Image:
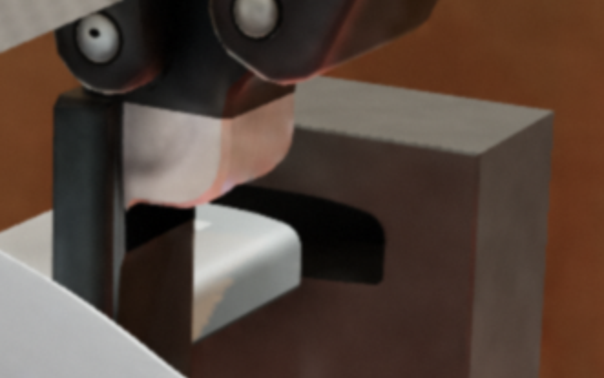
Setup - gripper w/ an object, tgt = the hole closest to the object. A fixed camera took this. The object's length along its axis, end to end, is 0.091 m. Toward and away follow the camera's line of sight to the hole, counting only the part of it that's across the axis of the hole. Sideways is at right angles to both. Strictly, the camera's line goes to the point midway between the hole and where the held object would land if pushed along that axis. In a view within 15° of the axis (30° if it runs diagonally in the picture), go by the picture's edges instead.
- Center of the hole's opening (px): (269, 230)
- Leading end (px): (191, 237)
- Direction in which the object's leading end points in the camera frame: [0.40, -0.28, 0.87]
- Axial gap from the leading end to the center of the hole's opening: 10.2 mm
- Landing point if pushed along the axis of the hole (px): (228, 218)
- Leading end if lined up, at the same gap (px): (232, 250)

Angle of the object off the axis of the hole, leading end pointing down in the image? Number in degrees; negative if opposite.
1

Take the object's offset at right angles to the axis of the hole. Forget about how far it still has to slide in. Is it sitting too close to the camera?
No

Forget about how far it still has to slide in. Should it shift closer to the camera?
Yes

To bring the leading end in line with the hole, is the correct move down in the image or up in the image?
Down

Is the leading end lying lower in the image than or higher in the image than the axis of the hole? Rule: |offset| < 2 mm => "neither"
Higher
